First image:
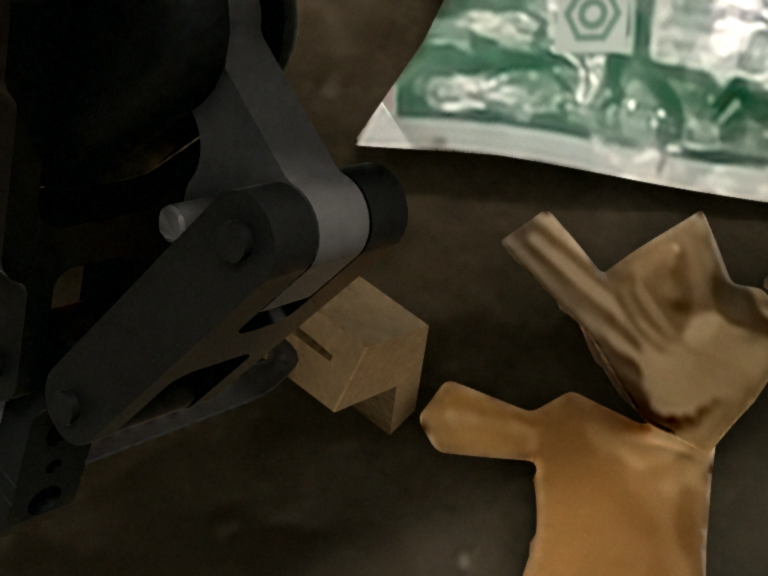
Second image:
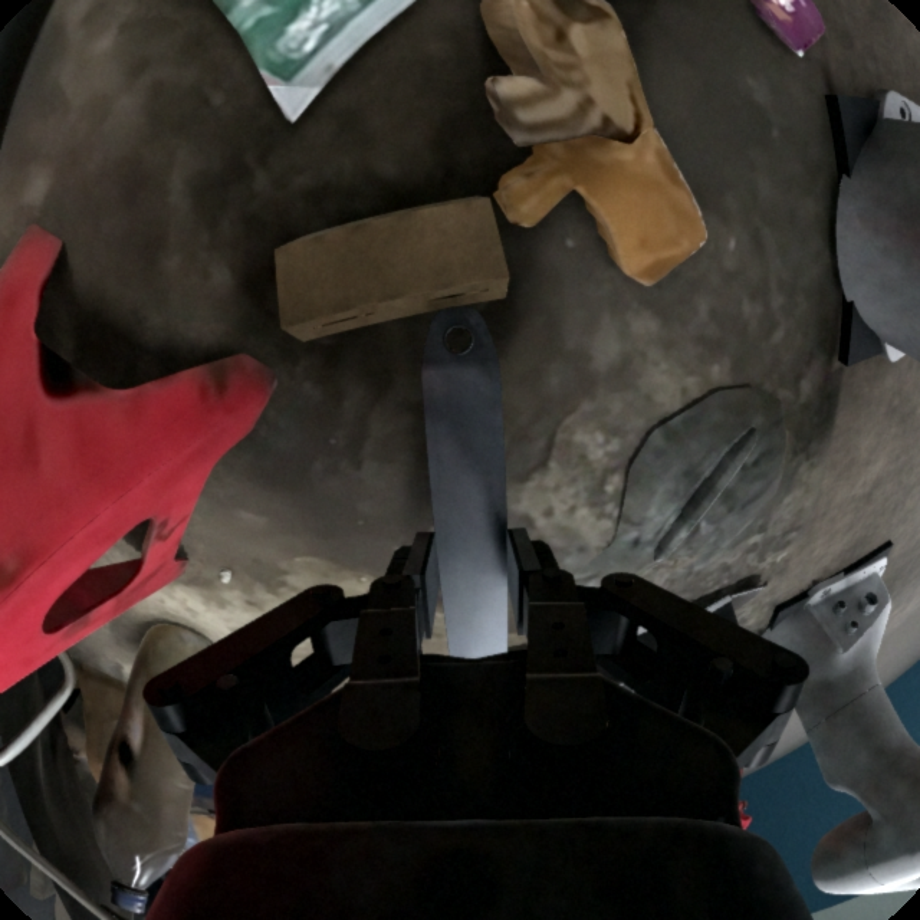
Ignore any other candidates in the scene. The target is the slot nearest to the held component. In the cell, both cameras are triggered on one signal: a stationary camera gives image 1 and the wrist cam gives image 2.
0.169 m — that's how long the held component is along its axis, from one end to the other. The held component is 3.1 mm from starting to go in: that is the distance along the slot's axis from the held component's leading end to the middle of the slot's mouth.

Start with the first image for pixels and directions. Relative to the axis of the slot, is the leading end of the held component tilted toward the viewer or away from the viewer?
Toward

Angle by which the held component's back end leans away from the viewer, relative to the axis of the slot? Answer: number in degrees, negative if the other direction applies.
+12

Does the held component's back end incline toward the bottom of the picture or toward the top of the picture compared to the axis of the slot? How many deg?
Down, 1 deg

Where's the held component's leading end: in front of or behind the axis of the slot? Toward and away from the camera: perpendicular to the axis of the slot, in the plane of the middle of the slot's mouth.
Behind

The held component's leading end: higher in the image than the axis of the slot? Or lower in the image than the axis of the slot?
Lower

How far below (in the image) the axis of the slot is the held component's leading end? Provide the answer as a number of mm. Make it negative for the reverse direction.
+1
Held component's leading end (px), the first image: (284, 339)
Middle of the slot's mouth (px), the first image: (295, 330)
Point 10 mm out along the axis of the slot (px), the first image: (271, 337)
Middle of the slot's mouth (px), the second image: (454, 295)
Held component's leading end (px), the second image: (456, 306)
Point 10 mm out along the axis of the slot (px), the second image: (459, 324)
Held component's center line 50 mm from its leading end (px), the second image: (466, 456)
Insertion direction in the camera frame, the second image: [-0.18, -0.98, -0.02]
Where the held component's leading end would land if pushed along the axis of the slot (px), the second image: (454, 297)
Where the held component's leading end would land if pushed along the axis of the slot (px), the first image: (292, 337)

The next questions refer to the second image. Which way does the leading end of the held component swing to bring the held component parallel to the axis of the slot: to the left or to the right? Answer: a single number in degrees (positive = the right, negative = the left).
-7
